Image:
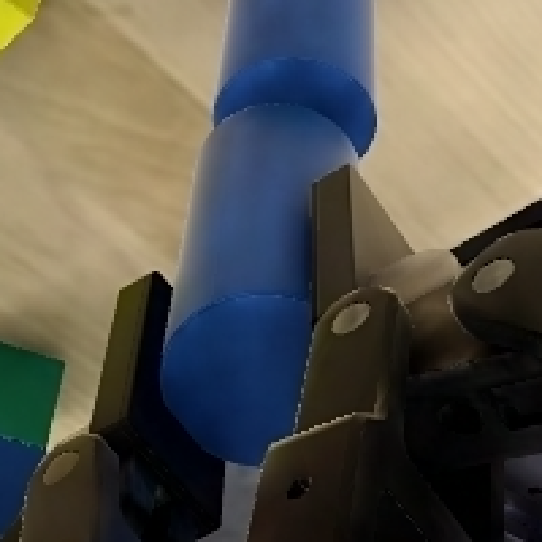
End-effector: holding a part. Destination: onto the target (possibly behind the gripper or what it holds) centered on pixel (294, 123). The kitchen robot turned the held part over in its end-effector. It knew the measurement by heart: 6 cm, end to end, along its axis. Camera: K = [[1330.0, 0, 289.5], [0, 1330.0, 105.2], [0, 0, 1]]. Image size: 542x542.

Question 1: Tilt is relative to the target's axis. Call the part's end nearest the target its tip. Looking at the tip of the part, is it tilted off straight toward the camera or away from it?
Away
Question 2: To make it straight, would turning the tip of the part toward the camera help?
Yes
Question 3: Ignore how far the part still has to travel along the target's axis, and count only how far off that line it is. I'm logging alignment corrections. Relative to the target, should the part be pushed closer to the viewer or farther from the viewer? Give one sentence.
It should be pushed closer to the viewer.
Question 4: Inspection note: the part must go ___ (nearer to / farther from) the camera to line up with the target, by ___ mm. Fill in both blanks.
Nearer to, 5.2 mm
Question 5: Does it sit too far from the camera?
Yes.
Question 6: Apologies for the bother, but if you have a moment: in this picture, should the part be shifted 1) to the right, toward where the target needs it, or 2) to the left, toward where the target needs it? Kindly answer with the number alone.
1
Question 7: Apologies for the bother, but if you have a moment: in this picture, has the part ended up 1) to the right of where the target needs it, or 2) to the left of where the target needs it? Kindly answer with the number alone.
2
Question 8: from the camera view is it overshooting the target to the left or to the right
to the left
